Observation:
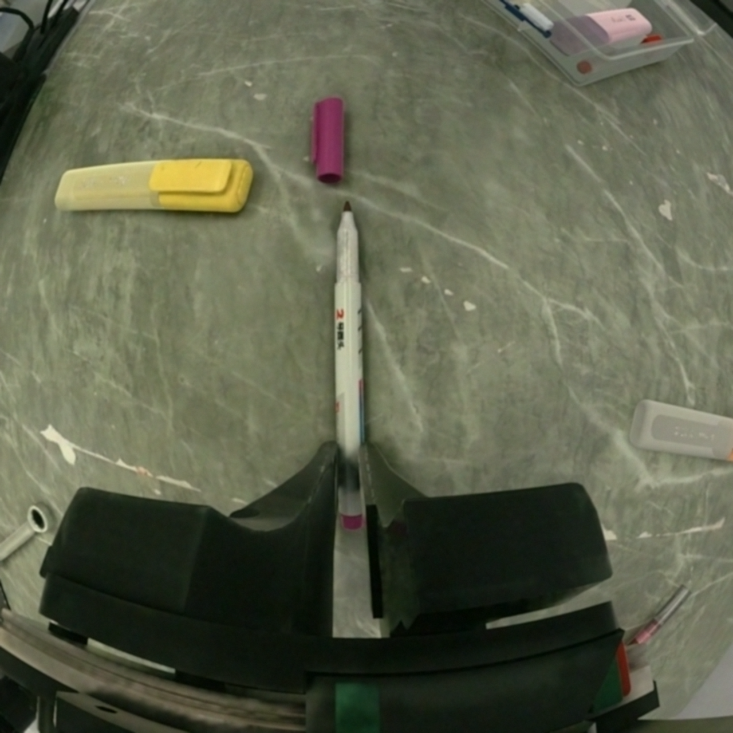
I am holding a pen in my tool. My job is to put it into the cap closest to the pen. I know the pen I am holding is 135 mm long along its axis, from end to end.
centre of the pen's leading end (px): (347, 200)
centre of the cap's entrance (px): (329, 178)
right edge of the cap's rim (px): (341, 178)
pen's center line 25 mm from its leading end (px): (347, 259)
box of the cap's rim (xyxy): [318, 173, 340, 183]
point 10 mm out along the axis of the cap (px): (329, 199)
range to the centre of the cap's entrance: 15.8 cm
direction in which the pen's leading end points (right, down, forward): [-0.01, -1.00, -0.06]
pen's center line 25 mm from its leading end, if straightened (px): (348, 258)
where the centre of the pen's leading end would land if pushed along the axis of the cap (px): (347, 177)
